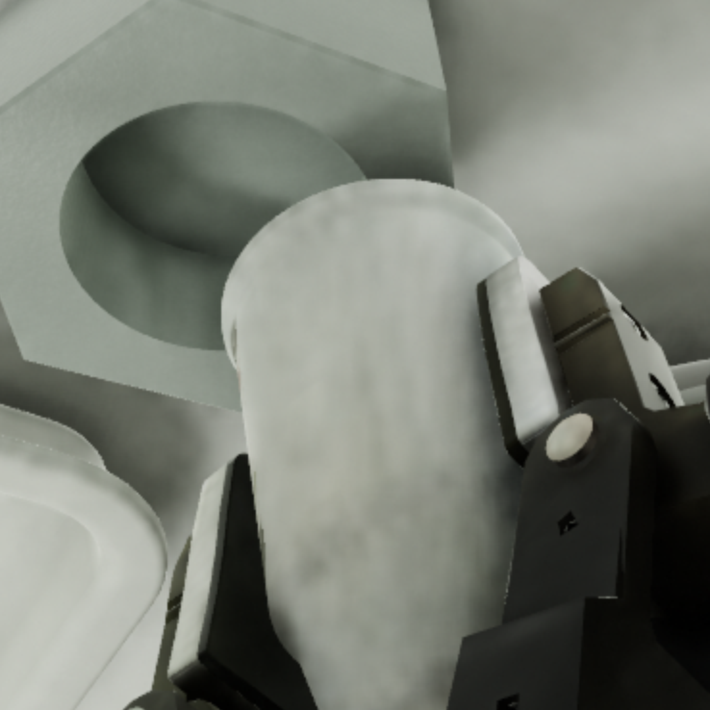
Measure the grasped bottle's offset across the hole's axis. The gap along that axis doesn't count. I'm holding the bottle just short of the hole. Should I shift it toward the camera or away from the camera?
I should shift it toward the camera.
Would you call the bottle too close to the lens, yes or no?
No
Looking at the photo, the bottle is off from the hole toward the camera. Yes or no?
No
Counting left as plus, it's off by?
-21.7 mm
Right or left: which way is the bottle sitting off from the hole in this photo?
right
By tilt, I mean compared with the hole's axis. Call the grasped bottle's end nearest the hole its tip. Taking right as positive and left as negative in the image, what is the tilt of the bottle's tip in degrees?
-5°
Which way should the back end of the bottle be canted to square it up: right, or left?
It should be canted left.
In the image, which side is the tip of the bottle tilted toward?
Left
